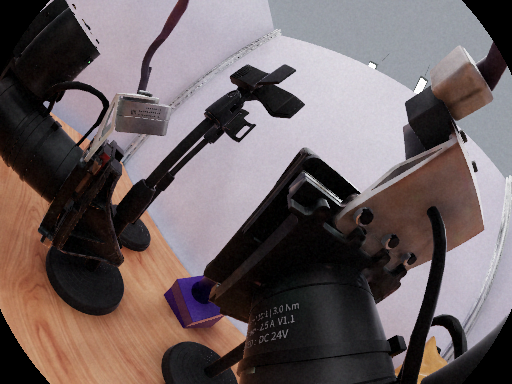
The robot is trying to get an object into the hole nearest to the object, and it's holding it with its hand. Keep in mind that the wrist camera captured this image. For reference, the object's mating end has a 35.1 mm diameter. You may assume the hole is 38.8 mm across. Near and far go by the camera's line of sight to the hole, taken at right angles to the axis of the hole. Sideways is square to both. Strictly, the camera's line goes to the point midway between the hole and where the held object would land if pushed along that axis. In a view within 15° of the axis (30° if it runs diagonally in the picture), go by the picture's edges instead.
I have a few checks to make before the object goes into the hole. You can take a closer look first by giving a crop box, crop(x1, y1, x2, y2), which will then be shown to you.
crop(150, 230, 250, 330)
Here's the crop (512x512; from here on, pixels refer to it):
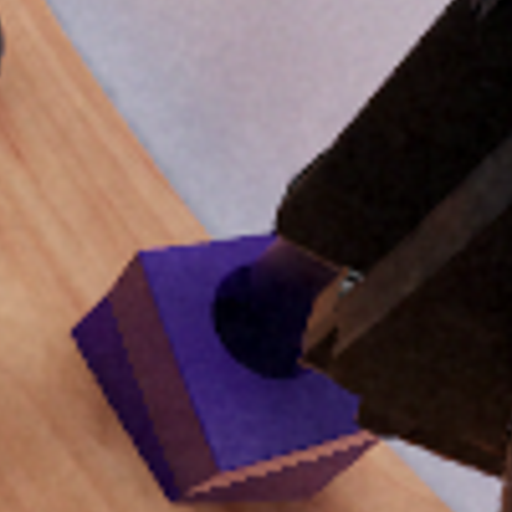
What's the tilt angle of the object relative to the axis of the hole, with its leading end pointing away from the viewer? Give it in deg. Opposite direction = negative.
7
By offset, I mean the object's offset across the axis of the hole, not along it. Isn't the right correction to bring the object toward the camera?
Yes
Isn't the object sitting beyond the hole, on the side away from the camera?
Yes
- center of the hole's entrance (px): (272, 320)
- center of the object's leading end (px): (302, 294)
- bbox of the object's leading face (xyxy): [247, 240, 356, 349]
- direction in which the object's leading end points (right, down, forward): [-0.54, 0.64, 0.56]
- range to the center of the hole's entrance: 31.3 cm
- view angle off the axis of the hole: 31°
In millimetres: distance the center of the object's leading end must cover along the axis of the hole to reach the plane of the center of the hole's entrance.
Hard to tell from this far: roughly 0 to 23 mm. A closer look would help.
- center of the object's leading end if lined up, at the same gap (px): (283, 310)
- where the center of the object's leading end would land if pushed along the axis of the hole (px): (291, 304)
